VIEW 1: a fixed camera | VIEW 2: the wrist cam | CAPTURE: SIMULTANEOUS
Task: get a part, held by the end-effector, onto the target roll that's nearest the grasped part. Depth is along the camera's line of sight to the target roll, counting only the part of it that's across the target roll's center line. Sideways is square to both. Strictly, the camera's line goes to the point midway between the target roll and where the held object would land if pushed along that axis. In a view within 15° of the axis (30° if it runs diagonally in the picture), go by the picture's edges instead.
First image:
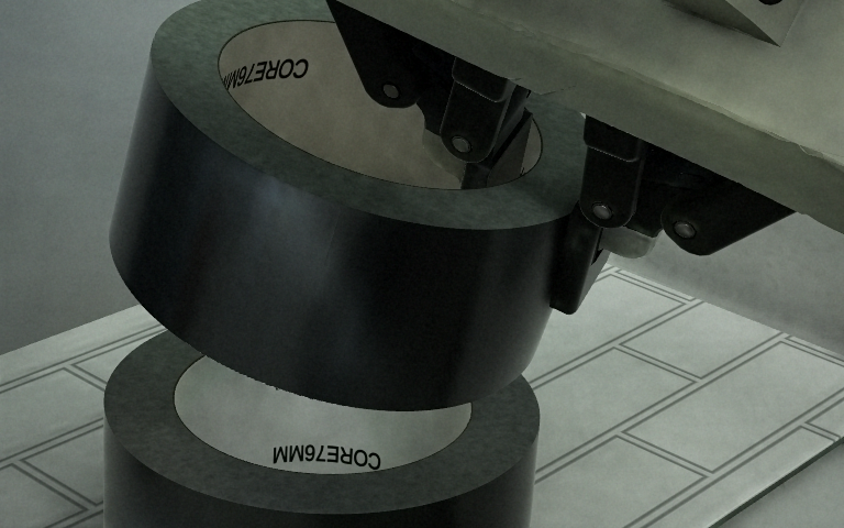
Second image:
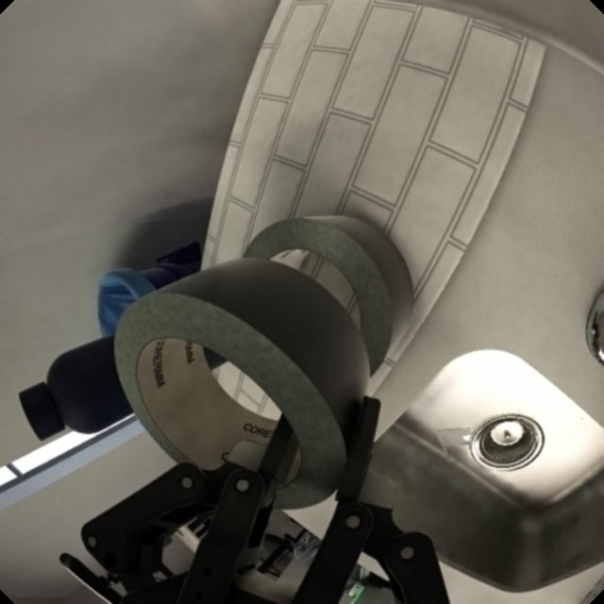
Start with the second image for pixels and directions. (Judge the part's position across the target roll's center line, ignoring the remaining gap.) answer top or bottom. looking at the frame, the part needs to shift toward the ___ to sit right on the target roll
top
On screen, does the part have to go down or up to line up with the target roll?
Up
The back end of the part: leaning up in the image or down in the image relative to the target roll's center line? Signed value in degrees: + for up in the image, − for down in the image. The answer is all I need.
-10
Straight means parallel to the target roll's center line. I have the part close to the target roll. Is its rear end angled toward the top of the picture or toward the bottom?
Bottom
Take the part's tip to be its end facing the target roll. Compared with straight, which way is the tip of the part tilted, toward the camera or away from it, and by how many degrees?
Away from the camera, 10°
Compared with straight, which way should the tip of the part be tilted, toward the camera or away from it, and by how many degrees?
Toward the camera, 10°
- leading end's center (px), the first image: (329, 275)
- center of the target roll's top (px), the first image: (323, 397)
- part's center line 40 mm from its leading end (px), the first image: (372, 134)
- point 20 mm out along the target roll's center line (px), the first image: (327, 328)
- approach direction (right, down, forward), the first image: [-0.07, 0.91, 0.41]
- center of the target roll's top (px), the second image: (301, 313)
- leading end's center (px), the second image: (263, 363)
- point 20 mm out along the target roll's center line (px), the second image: (280, 324)
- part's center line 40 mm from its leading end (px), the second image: (220, 412)
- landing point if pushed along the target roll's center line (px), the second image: (307, 334)
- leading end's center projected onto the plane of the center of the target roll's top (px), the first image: (321, 423)
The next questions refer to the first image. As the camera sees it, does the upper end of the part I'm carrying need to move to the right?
No
